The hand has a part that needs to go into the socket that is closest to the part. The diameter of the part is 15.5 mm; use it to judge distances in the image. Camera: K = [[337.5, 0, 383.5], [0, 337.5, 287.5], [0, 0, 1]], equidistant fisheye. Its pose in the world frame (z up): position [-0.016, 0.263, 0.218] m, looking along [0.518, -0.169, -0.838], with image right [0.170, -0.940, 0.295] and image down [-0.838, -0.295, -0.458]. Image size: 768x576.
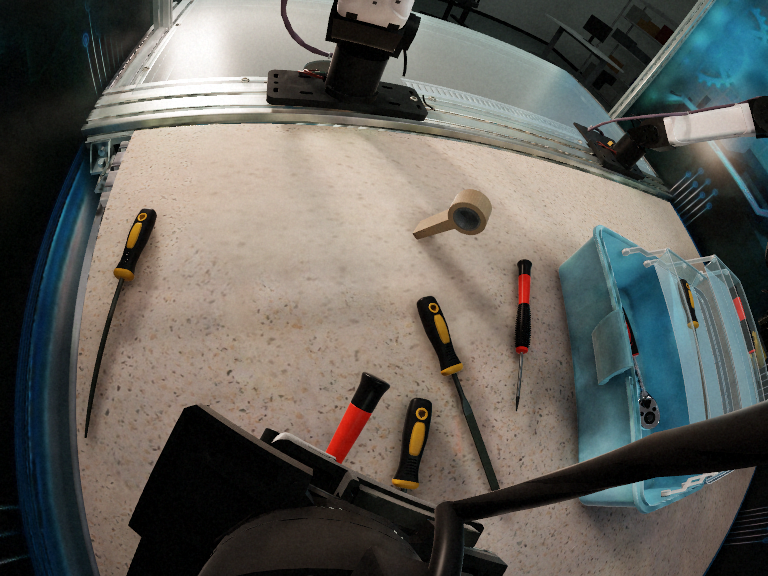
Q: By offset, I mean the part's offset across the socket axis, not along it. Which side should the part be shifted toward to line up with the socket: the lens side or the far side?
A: the far side
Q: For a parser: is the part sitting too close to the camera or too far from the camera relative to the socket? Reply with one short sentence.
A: It is too close to the camera.
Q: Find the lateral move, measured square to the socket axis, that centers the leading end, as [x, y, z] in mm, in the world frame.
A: [-1.6, -5.1, -10.8]
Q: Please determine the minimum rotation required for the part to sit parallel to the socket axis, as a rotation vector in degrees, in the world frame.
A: [7, 21, -4]
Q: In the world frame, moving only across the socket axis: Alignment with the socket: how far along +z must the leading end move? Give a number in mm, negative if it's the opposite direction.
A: -11
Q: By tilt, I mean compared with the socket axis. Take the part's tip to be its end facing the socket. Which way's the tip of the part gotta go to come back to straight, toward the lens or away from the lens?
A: Away
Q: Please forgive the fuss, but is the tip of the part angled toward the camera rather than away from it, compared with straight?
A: Yes
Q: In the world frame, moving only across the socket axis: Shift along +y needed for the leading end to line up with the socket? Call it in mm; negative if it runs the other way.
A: -5
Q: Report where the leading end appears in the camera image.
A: [377, 377]
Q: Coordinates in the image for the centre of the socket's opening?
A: [466, 219]
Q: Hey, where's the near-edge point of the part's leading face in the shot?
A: [377, 378]
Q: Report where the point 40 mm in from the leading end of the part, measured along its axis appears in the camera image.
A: [340, 445]
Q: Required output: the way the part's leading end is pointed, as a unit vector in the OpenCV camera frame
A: [0.46, -0.87, 0.19]
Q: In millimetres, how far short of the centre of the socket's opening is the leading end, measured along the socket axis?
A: 147 mm
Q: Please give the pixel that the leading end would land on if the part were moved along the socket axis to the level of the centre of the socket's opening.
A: [467, 206]
